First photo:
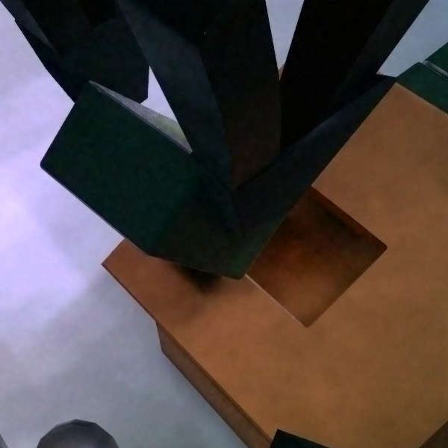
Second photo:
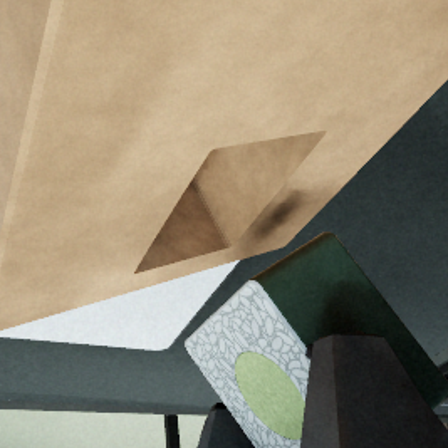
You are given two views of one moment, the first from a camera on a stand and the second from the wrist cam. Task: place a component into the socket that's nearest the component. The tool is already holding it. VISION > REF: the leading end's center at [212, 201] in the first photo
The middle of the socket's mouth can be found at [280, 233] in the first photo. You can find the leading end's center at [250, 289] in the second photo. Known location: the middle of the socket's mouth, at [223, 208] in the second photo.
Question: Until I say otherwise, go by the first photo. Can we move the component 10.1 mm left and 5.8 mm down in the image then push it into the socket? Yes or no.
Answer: No. That move goes the wrong way. Tilt the component's rear end 11° right and 5° up in the image, pivoting on its leading end. Roll it 4° clockwise, as seen from its rear end. Move the component 10.1 mm right and 5.8 mm down in the image. Then guide it straight in.
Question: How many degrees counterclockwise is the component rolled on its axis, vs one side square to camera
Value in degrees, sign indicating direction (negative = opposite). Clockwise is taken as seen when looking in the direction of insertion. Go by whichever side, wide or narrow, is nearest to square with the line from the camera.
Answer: -12
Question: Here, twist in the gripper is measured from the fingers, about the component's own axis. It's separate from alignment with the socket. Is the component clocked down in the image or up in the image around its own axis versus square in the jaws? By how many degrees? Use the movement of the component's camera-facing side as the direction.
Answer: Up, 4°
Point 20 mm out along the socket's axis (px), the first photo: [248, 201]
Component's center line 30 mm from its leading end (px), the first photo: [131, 169]
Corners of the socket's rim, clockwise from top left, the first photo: [257, 144], [390, 246], [305, 330], [185, 222]
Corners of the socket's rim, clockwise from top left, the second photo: [209, 149], [330, 129], [232, 246], [132, 274]
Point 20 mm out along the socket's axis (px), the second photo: [273, 303]
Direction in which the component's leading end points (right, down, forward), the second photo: [-0.58, -0.81, 0.10]
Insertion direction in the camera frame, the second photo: [-0.45, -0.86, 0.24]
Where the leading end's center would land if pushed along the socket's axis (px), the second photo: [220, 232]
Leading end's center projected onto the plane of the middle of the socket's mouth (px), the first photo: [234, 221]
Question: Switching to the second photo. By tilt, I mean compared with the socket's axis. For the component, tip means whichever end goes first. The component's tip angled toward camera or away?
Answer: toward
